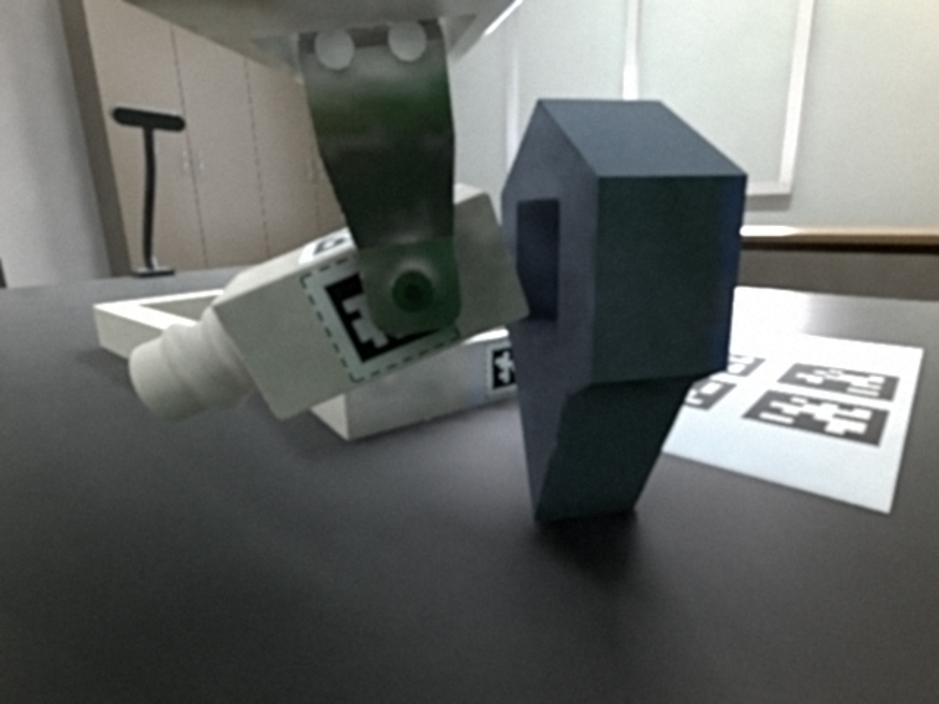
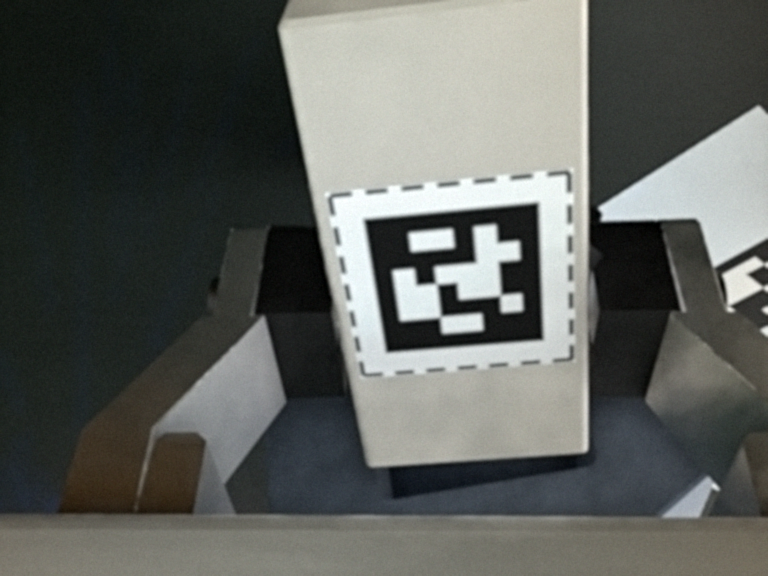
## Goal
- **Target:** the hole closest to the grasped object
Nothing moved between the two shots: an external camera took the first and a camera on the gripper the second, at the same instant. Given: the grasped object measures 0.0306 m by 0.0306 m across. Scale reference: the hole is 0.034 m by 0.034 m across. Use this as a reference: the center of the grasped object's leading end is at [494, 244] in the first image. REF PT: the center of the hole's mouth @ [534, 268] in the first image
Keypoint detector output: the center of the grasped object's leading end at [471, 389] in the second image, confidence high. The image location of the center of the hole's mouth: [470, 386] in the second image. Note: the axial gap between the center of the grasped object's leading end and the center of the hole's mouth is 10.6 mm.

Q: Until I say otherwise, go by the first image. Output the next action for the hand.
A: Tilt the grasped object's back end 20° toward the top of the picture and 4° nearer to the camera, pivoting on its leading end. Twist it 6° anticlockwise, as seen from its back end. Move the grasped object 6.2 mm toward the bottom of the picture. Then guide it straight in.

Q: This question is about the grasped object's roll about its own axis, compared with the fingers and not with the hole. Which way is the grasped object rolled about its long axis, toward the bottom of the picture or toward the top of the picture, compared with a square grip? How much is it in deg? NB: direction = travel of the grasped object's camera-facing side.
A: Up, 1°
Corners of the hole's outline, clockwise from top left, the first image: [515, 200], [560, 196], [557, 348], [516, 321]
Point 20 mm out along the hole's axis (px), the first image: [457, 271]
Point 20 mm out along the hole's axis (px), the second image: [462, 320]
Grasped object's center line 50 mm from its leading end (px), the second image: [439, 70]
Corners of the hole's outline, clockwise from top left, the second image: [357, 318], [549, 284], [600, 464], [380, 501]
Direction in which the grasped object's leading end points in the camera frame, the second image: [0.13, 0.81, 0.57]
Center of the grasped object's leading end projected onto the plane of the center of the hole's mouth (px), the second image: [474, 420]
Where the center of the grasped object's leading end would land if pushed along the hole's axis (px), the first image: [535, 243]

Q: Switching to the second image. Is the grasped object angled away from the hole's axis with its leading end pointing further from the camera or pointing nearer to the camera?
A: Nearer
